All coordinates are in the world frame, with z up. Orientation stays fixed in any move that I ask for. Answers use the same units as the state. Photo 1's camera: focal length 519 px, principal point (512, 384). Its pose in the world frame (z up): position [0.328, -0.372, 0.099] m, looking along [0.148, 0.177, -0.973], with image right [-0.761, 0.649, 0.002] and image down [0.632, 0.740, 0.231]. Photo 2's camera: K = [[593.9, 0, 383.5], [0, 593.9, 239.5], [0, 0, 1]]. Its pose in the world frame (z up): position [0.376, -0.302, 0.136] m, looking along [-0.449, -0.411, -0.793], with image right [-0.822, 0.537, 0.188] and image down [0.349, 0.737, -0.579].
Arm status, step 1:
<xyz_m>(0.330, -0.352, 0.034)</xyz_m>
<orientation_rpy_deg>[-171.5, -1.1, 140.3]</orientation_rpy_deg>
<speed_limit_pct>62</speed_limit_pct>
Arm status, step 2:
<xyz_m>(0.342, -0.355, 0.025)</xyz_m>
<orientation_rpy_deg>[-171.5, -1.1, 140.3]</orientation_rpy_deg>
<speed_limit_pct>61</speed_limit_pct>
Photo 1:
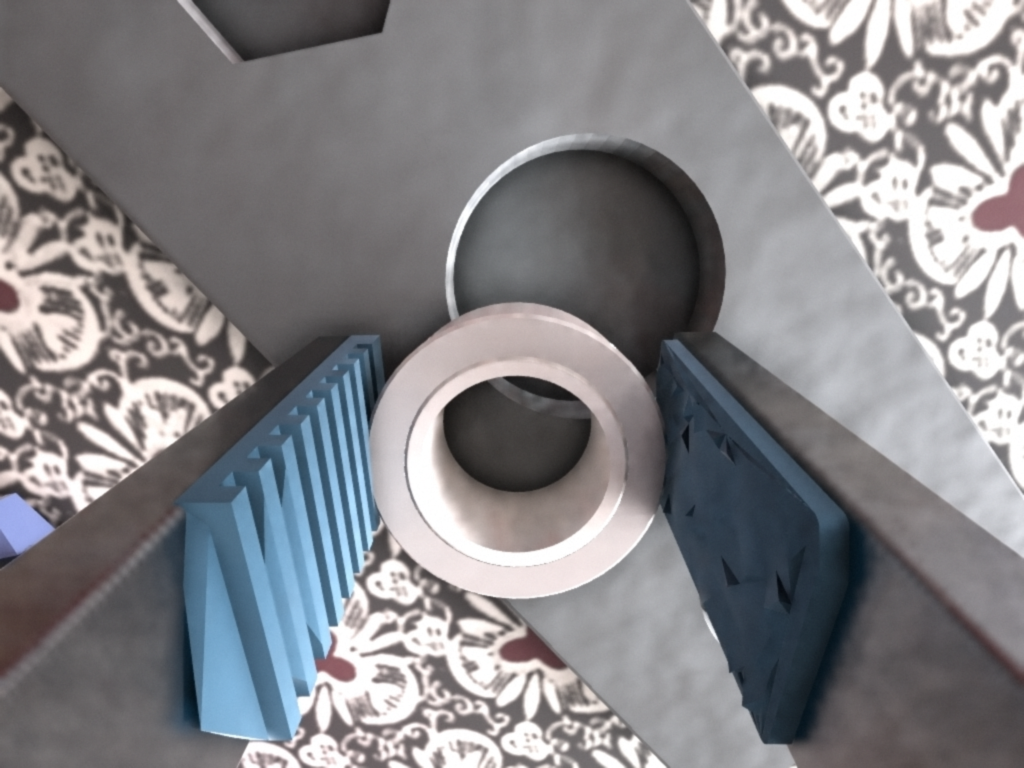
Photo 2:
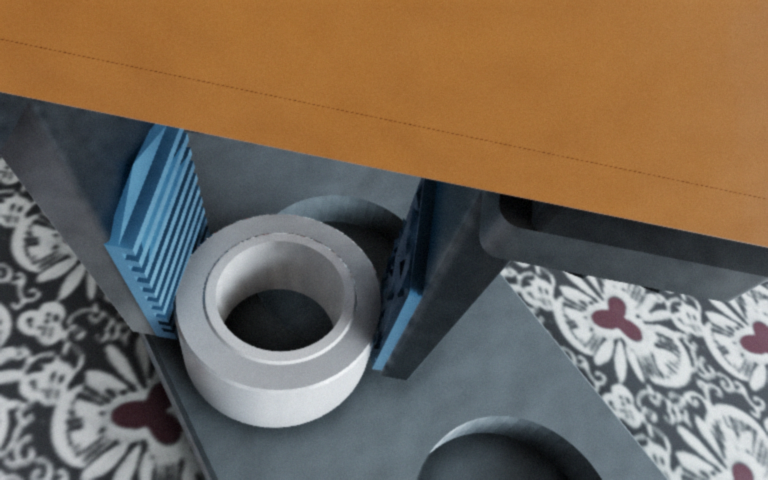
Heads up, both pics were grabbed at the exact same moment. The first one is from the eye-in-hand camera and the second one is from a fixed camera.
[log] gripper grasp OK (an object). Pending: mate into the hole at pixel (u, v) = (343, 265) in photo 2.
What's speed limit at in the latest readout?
61%
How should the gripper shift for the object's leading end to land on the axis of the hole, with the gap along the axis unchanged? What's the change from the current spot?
(-0.023, -0.010, 0.000)
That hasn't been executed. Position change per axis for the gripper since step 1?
(0.012, -0.003, -0.009)
